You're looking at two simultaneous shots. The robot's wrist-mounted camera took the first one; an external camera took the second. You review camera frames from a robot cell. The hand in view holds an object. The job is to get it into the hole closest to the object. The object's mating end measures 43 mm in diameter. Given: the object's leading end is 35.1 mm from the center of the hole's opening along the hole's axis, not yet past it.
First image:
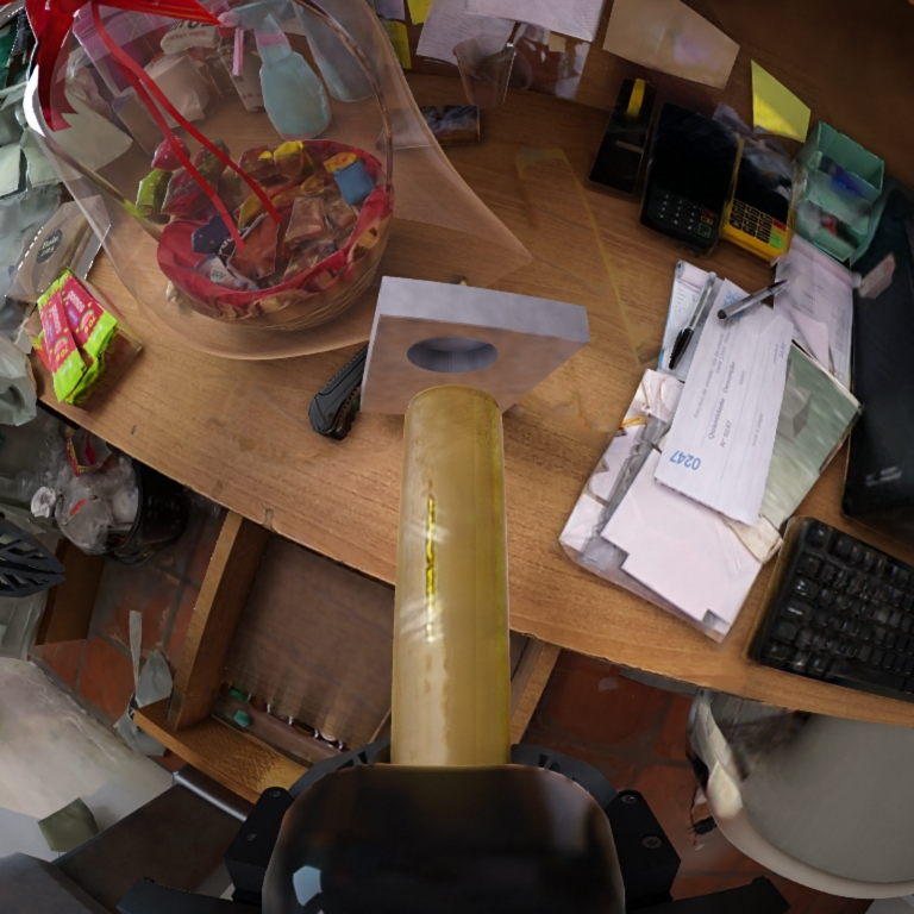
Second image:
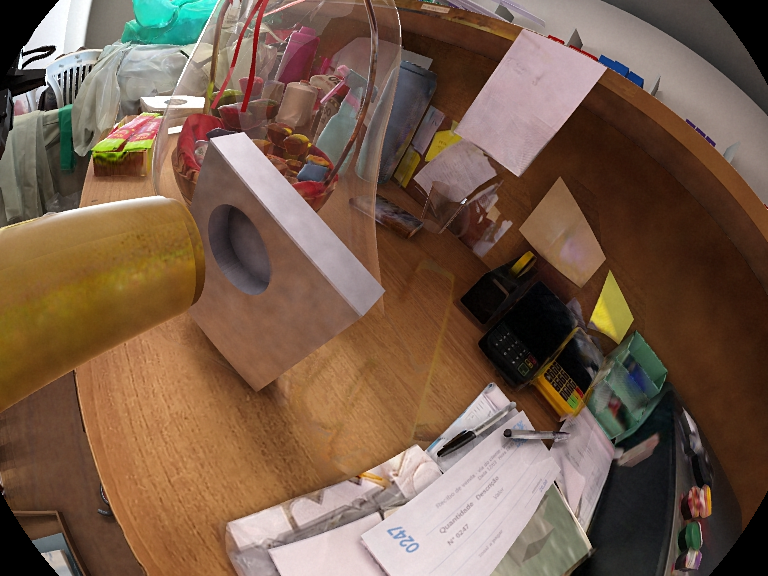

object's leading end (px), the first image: (453, 410)
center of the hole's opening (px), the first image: (452, 356)
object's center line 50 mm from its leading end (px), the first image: (452, 516)
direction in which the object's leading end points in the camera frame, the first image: [0.01, -0.90, 0.44]
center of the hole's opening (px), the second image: (236, 251)
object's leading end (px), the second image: (173, 254)
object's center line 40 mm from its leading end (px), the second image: (74, 285)
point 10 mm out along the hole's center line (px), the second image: (220, 260)
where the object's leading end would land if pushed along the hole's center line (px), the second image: (241, 220)
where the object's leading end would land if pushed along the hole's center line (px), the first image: (453, 339)

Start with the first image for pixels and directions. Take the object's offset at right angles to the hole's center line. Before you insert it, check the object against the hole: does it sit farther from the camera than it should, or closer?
Closer

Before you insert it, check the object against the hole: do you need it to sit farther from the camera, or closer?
Farther

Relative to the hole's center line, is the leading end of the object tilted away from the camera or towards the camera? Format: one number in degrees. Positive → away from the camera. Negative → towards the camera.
15

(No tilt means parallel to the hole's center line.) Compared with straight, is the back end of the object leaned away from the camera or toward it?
Toward the camera
